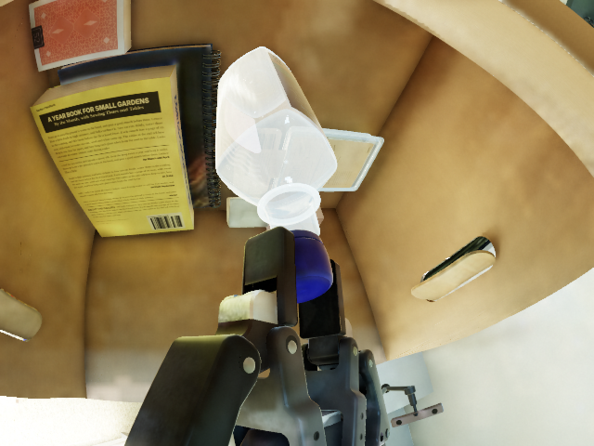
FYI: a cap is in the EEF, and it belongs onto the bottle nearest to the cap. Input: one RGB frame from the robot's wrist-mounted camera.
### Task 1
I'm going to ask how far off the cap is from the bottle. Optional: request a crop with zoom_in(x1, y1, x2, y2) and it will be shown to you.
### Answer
zoom_in(220, 210, 350, 340)
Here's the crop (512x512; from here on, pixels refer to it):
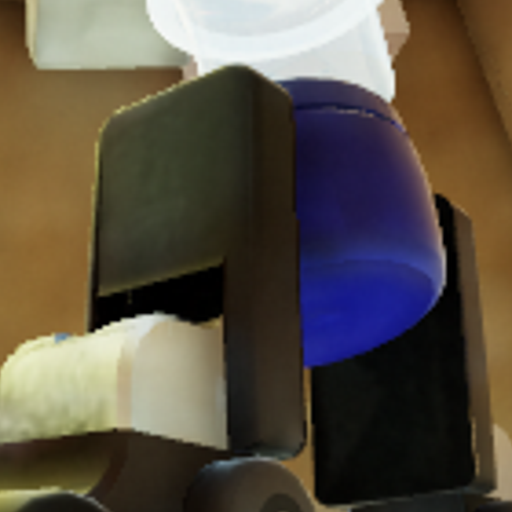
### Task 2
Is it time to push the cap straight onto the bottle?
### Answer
No. Tilt the cap's back end 6.9° away from the camera, pivoting on its leading end. Move the cap 4.4 mm right. Then guide it straight on.
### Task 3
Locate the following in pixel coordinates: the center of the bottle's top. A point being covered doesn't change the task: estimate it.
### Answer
(304, 105)
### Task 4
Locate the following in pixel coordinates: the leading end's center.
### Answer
(278, 155)
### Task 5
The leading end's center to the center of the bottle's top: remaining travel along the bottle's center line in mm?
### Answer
5.3 mm
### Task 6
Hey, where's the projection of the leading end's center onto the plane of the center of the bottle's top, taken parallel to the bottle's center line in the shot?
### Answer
(269, 117)
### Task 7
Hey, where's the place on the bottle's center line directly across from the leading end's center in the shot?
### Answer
(314, 143)
